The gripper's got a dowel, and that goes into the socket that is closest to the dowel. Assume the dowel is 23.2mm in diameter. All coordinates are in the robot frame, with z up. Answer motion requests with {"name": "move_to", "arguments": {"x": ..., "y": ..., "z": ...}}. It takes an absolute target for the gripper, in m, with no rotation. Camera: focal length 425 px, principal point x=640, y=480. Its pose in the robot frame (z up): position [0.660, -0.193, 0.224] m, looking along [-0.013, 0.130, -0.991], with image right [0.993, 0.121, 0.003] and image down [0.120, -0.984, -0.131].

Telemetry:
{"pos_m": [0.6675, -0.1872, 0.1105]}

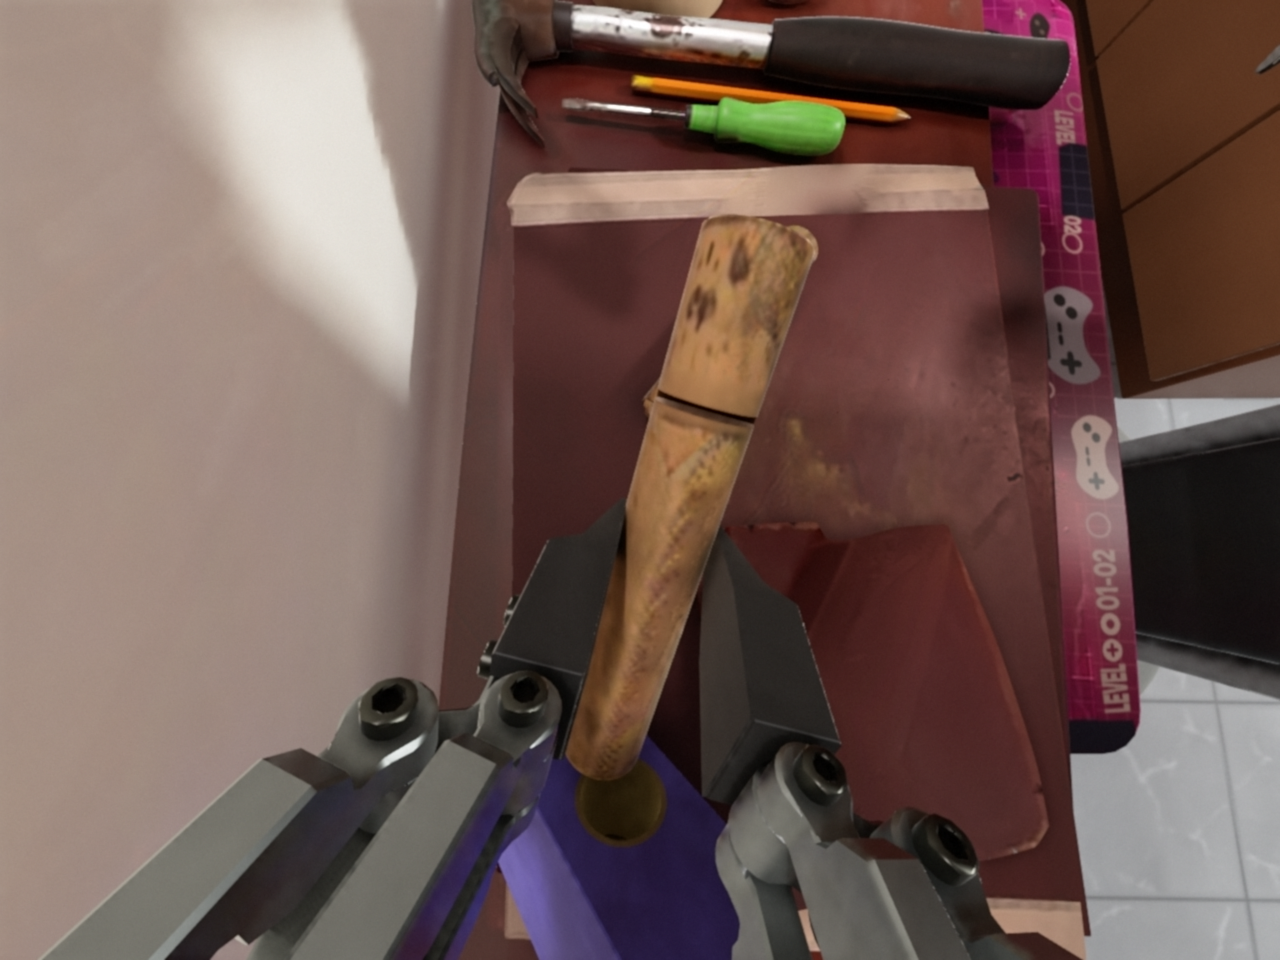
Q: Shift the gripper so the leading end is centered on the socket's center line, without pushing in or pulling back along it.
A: {"name": "move_to", "arguments": {"x": 0.6755, "y": -0.1878, "z": 0.1118}}
